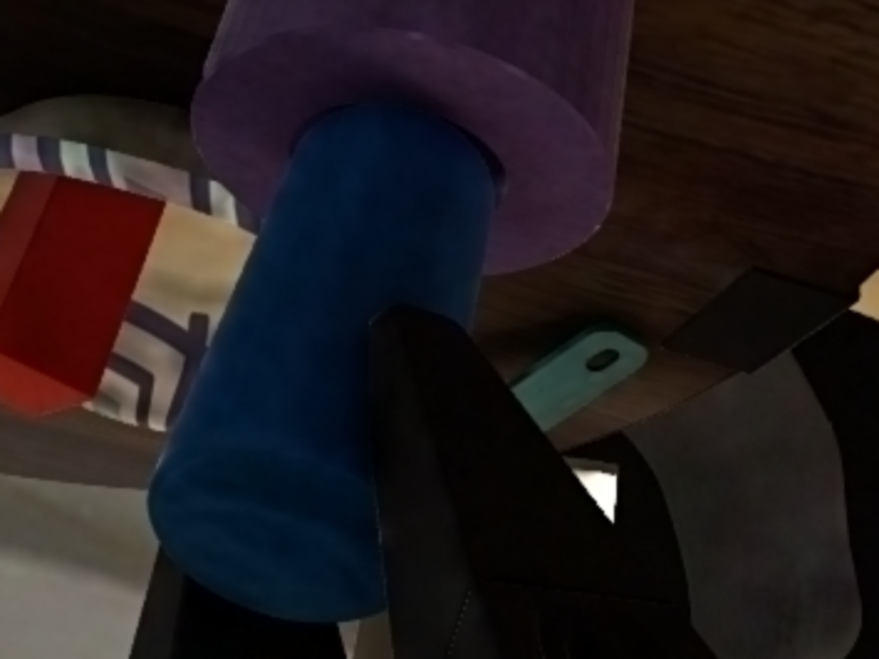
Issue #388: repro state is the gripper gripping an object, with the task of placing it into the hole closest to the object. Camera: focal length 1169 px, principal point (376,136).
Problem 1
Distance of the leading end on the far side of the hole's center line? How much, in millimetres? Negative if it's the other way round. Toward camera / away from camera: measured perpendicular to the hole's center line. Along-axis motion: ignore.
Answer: -6.1
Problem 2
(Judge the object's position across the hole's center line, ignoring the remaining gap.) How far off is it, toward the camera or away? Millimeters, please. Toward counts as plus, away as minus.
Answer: +6.1 mm
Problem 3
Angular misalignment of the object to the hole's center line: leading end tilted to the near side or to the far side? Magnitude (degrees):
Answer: 20 deg to the far side
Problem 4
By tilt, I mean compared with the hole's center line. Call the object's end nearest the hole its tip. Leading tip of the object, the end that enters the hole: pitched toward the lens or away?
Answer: Away
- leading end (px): (391,186)
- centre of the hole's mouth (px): (396,170)
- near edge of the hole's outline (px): (411,107)
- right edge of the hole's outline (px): (505,196)
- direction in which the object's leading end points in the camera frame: [0.19, -0.57, 0.80]
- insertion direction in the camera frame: [0.20, -0.80, 0.56]
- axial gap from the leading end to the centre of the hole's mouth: 6.7 mm
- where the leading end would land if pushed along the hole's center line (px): (400,148)
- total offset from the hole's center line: 6.1 mm
